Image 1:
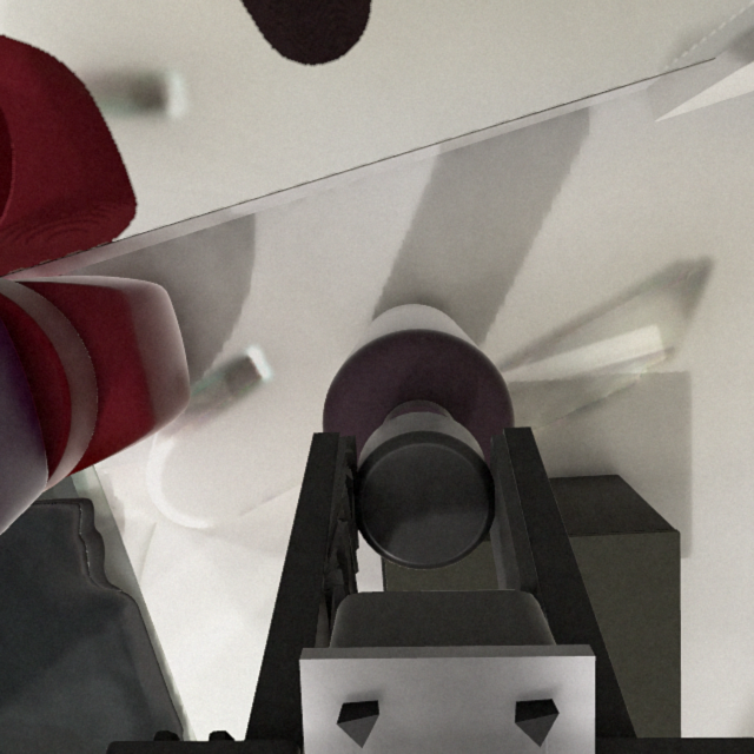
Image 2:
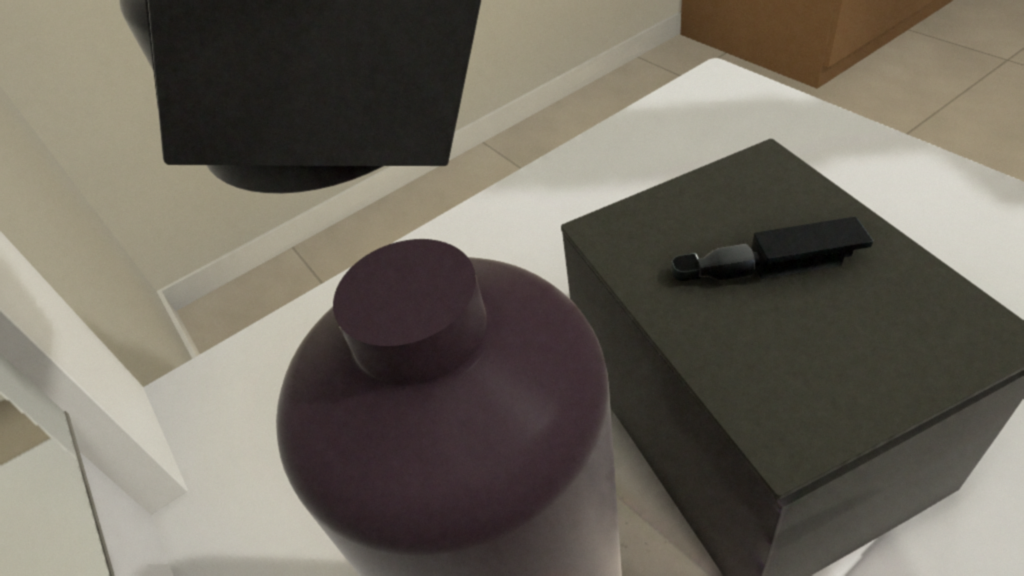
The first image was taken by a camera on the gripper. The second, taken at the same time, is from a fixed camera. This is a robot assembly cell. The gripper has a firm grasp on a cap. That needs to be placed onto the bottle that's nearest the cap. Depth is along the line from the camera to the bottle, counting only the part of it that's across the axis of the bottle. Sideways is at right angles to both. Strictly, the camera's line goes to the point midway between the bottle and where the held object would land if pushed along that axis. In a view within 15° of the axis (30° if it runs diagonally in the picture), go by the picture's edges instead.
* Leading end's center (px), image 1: (421, 474)
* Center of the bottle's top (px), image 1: (419, 446)
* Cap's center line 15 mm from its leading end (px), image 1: (423, 493)
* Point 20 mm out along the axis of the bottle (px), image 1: (421, 464)
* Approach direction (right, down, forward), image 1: [0.04, -0.15, 0.99]
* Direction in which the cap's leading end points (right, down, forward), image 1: [0.04, -0.16, 0.99]
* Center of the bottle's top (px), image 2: (404, 288)
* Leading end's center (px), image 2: (325, 118)
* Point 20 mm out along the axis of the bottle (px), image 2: (371, 202)
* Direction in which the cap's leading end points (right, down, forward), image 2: [0.14, 0.69, 0.72]
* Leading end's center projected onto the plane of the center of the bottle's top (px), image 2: (393, 293)
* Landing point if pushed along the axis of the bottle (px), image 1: (419, 440)

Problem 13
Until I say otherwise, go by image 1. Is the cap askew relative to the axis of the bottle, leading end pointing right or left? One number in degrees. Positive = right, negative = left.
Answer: -0.2

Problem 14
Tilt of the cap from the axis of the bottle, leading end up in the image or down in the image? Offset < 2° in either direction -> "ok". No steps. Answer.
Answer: ok

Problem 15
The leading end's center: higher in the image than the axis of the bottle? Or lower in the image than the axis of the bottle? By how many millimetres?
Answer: Higher, 2.0 mm

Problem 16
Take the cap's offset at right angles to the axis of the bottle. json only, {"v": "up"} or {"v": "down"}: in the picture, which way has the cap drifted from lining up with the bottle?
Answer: {"v": "up"}
